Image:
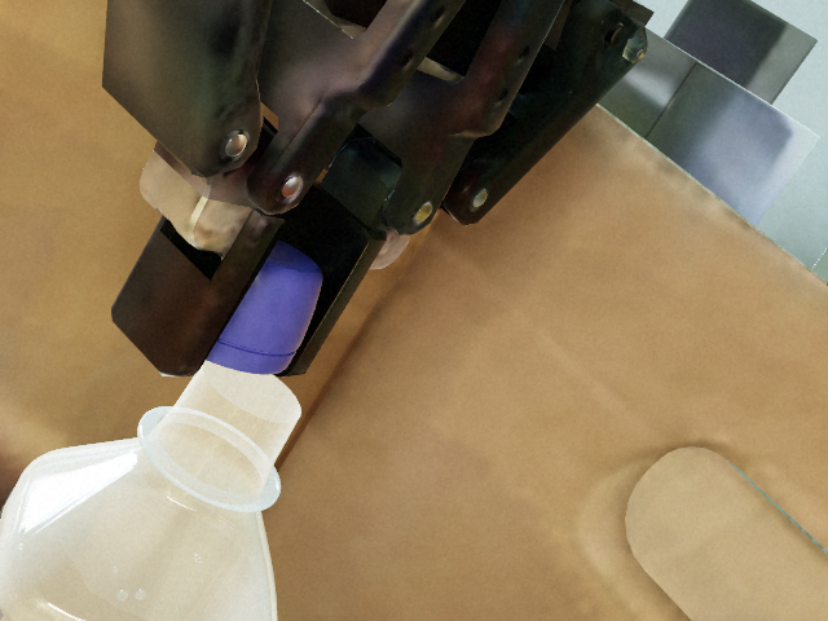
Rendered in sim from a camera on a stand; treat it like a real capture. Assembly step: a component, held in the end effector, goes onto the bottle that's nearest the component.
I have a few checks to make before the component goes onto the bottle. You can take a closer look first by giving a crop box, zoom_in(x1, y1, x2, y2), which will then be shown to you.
zoom_in(50, 180, 410, 540)
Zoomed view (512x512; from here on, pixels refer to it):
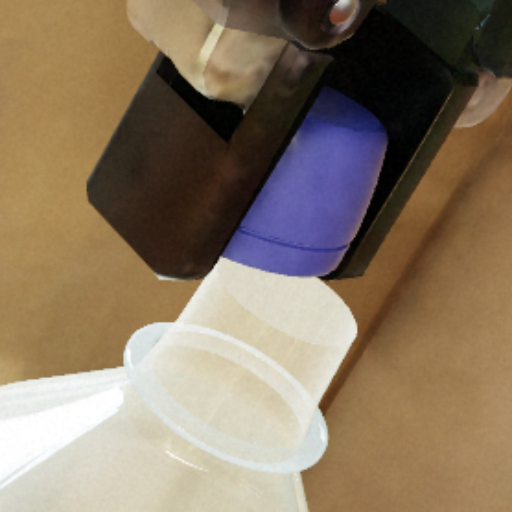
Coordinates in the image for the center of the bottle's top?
(288, 296)
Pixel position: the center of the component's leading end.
(240, 232)
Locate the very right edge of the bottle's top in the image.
(356, 336)
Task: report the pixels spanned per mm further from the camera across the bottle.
2.8
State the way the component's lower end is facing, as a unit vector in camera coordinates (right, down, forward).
[-0.39, 0.90, 0.21]
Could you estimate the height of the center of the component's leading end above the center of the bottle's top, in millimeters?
6.4 mm
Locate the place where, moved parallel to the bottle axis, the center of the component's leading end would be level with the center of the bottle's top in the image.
(219, 267)
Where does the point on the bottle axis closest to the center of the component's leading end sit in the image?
(309, 261)
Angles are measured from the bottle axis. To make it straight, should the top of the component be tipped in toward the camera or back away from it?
It should be tipped 6 degrees in toward the camera.
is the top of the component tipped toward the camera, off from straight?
no
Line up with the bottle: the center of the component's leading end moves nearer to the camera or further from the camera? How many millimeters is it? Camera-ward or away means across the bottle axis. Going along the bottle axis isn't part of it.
further, 3.4 mm
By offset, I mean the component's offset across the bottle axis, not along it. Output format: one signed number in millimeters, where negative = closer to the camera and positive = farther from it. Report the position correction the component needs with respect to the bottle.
3.4
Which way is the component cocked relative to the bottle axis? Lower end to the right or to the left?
right
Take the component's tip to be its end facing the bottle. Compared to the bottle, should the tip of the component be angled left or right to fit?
Left.
